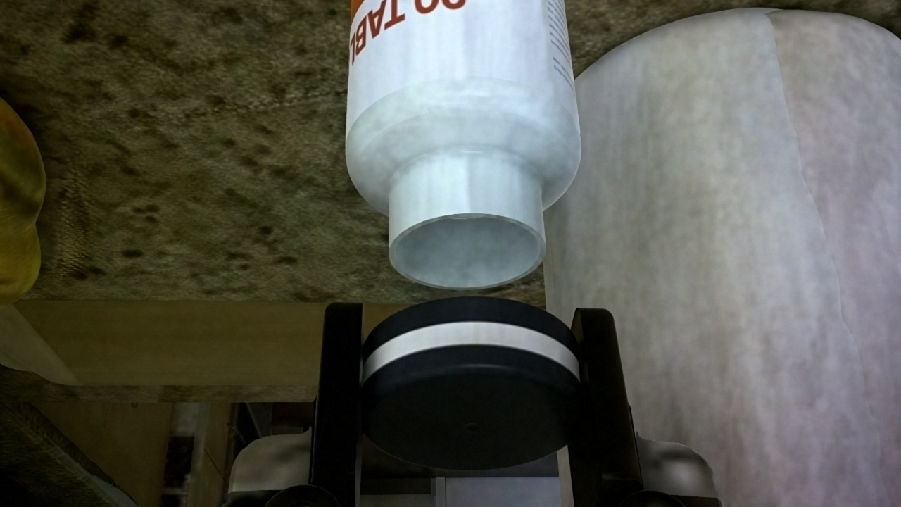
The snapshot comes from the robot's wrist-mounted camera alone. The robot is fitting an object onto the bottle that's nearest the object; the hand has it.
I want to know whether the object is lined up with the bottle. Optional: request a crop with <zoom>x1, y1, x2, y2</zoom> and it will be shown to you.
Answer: <zoom>310, 127, 690, 507</zoom>
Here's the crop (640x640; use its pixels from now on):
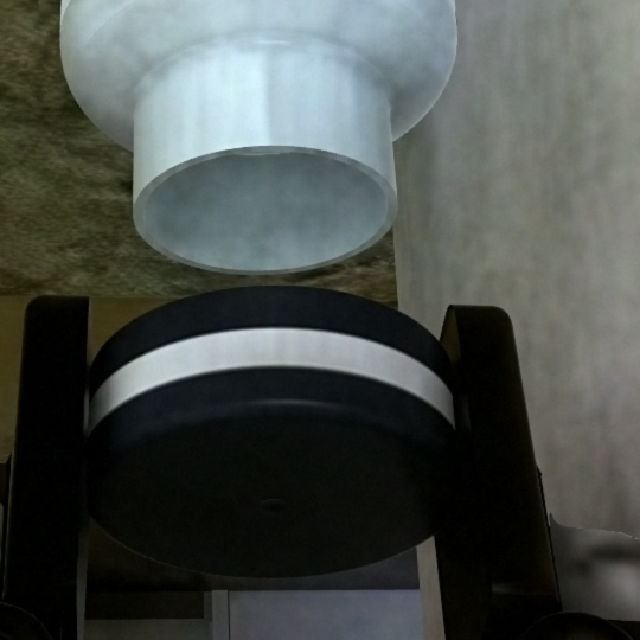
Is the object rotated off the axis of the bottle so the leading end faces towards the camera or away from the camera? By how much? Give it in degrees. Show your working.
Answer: If it were straight, the object would be seen about 68° from end-on
It's seen about 59° from end-on
Its tail end leans 68 - 59 = 9° towards the camera, so its leading end points away from the camera
So: Away, 9 deg
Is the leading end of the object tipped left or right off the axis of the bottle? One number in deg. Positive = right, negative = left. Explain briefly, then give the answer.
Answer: Leading end at (270, 385)
10 mm back along its center line: (272, 467)
If it were straight, that would be at (274, 472)
The difference has a component of 1.5 px left
At about 9.45 px/mm, that's 1.5 / 9.45 = 0.2 mm
Its tail end leans asin(0.2 / 10) = 1° that way, so its leading end points right
So: 1
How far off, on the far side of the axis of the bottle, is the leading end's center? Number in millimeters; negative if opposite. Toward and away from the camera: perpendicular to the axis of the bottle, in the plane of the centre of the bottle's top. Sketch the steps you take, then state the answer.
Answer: Leading end at (270, 385), bottle at (265, 215)
Gap along the axis ≈ 23.1 mm
Pushed straight on, it lands at (263, 201)
Its miss has a component of 13.5 px towards the camera
Scale that way ≈ 4.13 px/mm
Offset = 13.5 / 4.13 = 3.3 mm
So: -3.3
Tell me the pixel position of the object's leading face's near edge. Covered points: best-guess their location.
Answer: (266, 281)
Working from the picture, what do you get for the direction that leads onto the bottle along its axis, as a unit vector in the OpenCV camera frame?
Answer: [-0.03, -0.87, 0.49]
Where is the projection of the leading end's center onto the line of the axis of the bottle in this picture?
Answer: (273, 396)
